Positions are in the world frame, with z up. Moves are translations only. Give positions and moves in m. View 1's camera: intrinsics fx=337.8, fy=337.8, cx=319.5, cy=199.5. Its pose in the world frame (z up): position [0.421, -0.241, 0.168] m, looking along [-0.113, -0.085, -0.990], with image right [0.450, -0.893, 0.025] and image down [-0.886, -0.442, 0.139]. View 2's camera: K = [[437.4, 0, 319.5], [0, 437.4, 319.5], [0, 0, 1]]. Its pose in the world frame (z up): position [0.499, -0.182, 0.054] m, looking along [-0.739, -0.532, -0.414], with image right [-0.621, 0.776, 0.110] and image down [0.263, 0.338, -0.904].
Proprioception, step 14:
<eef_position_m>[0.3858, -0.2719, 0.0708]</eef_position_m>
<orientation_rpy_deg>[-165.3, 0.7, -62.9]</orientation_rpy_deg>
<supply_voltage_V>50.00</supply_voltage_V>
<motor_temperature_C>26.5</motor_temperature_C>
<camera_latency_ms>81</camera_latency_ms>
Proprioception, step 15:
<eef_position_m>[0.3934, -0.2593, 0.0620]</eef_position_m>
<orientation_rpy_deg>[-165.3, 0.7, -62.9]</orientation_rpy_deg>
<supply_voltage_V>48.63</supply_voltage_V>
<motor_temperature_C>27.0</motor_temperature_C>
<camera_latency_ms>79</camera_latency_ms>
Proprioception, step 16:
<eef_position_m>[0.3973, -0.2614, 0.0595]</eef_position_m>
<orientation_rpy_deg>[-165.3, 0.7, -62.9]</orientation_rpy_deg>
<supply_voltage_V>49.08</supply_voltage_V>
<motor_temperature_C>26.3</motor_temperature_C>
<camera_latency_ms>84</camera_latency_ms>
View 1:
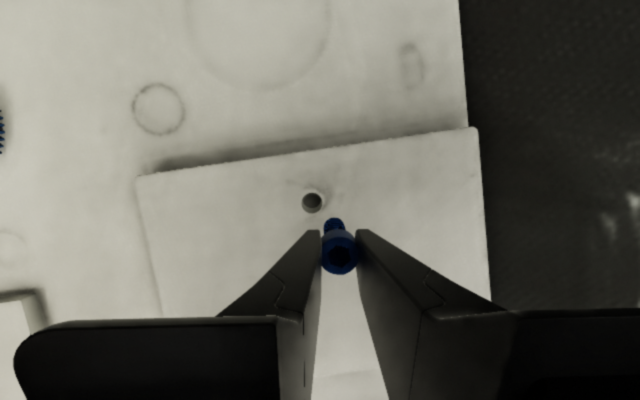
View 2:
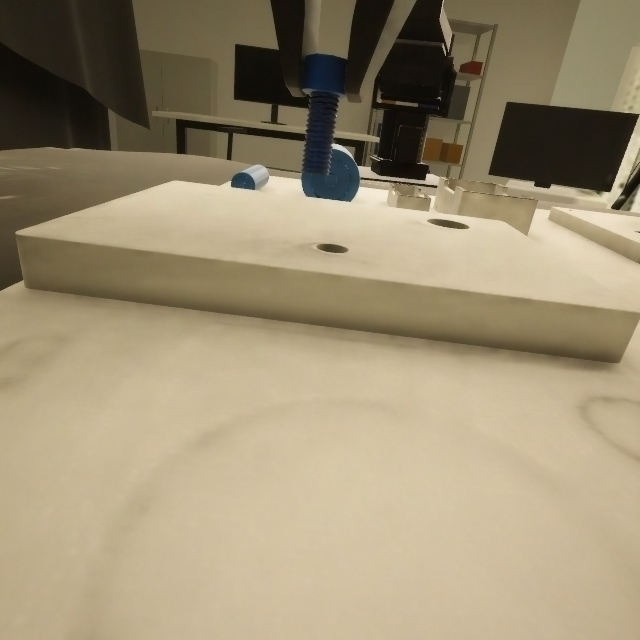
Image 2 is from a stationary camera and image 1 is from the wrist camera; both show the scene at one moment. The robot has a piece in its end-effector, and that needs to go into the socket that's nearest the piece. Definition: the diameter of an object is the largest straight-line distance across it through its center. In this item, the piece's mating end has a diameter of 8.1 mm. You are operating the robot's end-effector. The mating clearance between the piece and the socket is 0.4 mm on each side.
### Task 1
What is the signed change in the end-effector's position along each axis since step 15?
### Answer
[0.0039, -0.0021, -0.0025]
